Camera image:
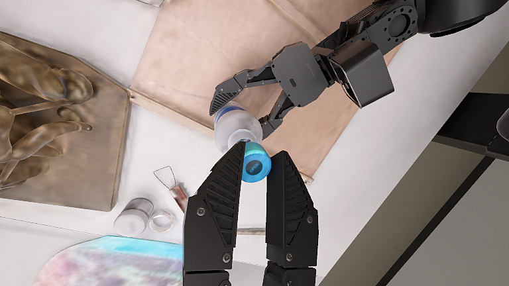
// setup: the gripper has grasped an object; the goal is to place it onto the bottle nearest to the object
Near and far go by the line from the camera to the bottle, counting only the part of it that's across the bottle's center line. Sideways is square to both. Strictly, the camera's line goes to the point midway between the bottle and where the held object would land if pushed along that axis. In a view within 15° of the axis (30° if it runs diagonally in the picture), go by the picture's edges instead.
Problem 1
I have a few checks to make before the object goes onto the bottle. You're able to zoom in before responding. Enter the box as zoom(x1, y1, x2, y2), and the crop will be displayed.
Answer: zoom(200, 110, 300, 210)
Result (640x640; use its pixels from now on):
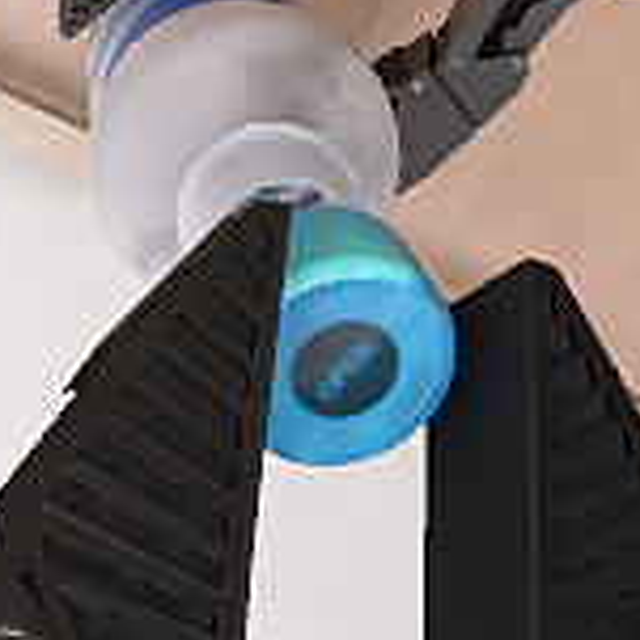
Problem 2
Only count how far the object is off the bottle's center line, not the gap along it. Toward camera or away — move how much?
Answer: 2.6 mm away from the camera.
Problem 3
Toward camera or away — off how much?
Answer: 2.6 mm toward the camera.
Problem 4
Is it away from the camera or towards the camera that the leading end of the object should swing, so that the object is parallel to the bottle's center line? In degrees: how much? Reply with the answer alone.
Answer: away, 4 degrees
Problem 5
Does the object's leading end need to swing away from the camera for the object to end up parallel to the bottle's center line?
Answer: yes
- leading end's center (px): (315, 307)
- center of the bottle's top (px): (286, 246)
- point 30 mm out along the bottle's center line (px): (322, 322)
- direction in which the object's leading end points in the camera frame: [-0.25, -0.38, 0.89]
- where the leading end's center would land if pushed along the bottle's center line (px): (279, 233)
